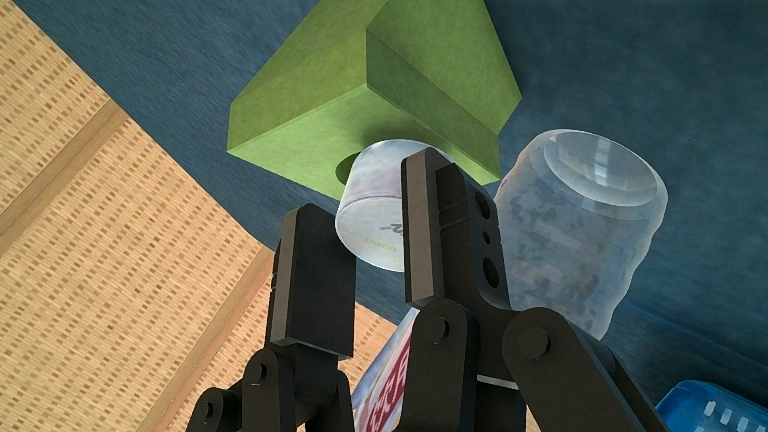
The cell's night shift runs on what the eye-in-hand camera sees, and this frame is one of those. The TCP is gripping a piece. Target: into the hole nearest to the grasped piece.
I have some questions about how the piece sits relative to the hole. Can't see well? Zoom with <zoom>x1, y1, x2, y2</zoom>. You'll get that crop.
<zoom>310, 20, 620, 330</zoom>
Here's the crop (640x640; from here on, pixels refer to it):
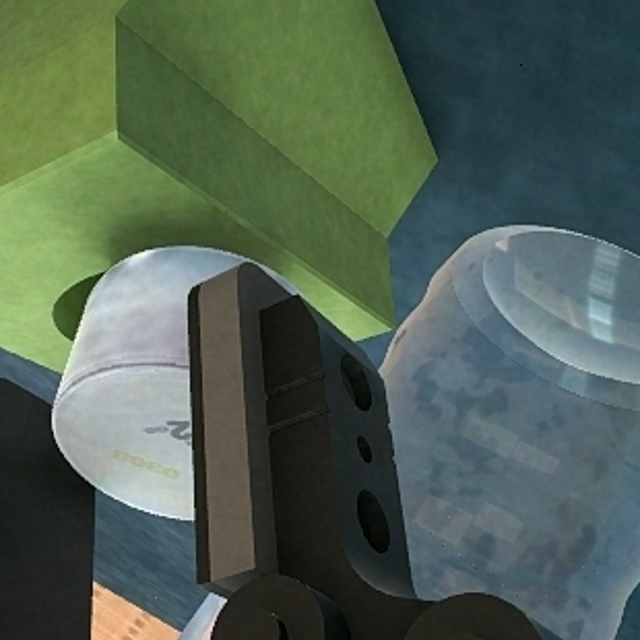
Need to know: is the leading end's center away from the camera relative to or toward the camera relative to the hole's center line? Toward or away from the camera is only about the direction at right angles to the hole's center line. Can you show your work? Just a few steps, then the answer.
Leading end at (204, 329), hole at (165, 316)
Gap along the axis ≈ 8.7 mm
Pushed straight in, it lands at (202, 272)
Its miss has a component of 41.7 px toward the camera
Scale that way ≈ 3.07 px/mm
Offset = 41.7 / 3.07 = 13.6 mm
Answer: toward
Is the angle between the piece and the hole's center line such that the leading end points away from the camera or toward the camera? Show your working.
If it were straight, the piece would be seen about 65° from end-on
It's seen about 48° from end-on
Its tail end leans 65 - 48 = 17° toward the camera, so its leading end points away from the camera
Answer: away
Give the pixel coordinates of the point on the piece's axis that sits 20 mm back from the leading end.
(177, 443)
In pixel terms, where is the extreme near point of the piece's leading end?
(211, 242)
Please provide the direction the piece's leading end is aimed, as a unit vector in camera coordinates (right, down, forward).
[0.20, -0.77, 0.61]
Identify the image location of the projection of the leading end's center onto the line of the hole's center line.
(167, 369)
